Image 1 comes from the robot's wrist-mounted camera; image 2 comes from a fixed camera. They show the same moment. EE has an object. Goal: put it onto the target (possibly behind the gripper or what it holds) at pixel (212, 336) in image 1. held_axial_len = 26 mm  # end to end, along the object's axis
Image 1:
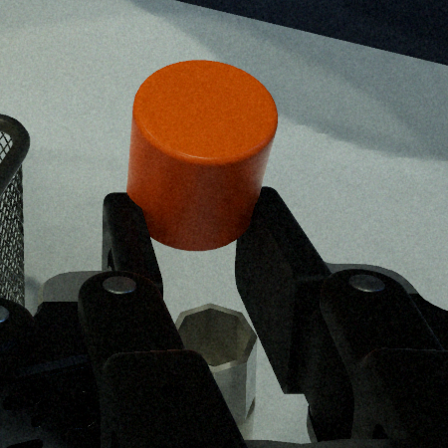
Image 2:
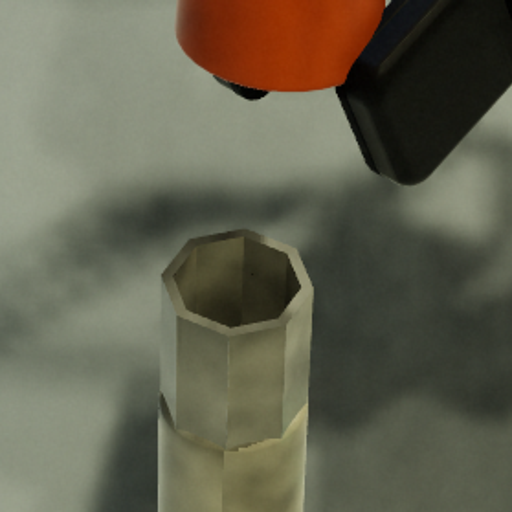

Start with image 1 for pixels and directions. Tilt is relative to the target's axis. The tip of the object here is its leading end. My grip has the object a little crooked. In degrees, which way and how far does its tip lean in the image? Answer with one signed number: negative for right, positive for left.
7°

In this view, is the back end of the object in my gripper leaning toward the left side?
No

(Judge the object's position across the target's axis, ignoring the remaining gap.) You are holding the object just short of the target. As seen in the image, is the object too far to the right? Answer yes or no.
No

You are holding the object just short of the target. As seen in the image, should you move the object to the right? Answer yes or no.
Yes

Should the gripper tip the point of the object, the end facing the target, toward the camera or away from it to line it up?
Toward the camera

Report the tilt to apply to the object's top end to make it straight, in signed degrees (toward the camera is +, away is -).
-10°

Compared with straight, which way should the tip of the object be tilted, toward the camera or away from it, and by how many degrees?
Toward the camera, 10°

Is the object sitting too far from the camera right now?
No
